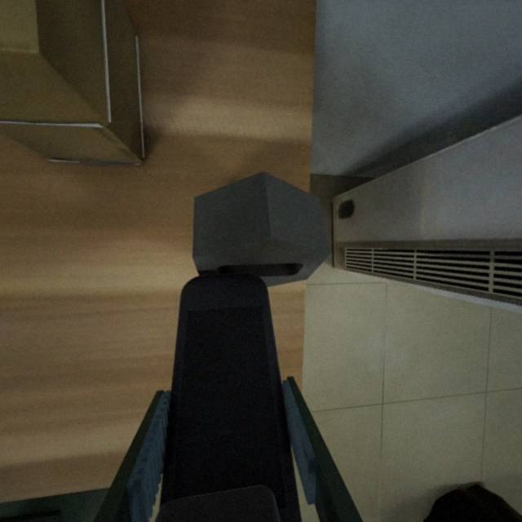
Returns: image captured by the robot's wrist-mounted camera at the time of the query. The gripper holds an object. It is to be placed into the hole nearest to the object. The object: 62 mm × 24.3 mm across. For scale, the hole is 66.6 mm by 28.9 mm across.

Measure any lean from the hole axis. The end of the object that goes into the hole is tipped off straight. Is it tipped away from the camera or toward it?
away

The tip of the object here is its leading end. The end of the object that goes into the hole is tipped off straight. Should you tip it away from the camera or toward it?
toward

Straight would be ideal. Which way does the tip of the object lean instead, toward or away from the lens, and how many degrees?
Away from the lens, 13°

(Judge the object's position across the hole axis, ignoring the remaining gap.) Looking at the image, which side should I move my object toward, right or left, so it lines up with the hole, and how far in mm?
Right, 27.5 mm
